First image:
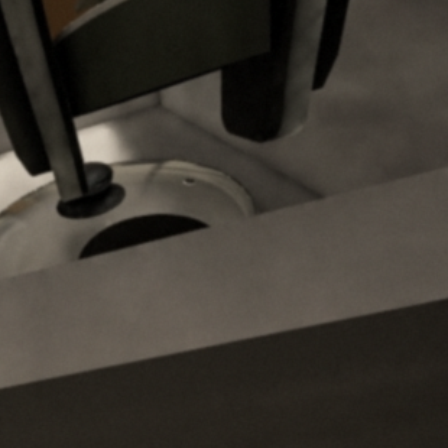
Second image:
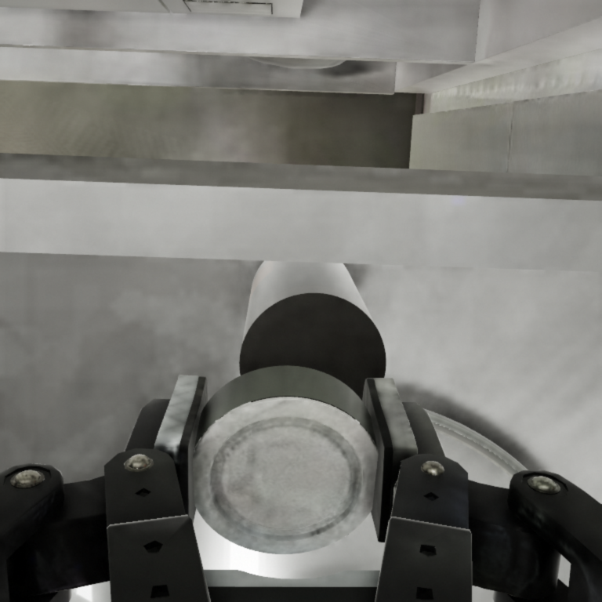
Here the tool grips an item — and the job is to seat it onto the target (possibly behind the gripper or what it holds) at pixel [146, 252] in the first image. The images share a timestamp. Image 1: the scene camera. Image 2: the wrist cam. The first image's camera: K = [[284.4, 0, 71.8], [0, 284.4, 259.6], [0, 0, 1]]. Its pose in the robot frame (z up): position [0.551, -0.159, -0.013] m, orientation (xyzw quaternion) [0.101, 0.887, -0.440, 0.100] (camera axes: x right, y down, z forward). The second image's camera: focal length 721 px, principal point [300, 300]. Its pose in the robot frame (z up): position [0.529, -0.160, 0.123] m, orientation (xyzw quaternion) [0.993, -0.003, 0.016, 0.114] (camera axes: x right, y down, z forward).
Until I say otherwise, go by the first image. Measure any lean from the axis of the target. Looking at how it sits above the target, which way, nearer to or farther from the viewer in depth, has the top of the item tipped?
Away from the viewer
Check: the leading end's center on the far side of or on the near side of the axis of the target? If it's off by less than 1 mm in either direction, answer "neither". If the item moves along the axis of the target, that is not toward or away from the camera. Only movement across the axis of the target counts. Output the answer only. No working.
Far side
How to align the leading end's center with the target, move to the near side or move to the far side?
Near side
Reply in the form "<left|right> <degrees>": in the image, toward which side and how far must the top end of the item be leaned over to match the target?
right 3
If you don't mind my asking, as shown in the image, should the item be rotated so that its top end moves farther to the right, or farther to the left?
Its top end should move 3° farther to the right.
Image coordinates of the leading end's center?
[155, 90]
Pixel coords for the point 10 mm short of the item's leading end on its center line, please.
[147, 34]
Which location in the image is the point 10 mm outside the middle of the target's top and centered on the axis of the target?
[142, 222]
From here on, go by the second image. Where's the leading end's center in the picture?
[284, 443]
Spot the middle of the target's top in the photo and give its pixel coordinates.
[313, 364]
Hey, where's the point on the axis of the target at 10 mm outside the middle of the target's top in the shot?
[314, 376]
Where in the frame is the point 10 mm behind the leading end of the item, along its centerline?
[285, 472]
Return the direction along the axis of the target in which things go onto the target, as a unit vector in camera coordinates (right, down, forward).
[-0.03, -0.23, 0.97]
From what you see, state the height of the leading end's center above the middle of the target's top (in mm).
37.6 mm
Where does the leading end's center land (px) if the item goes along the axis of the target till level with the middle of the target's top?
[283, 386]
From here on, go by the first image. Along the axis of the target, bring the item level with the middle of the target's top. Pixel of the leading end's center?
[167, 233]
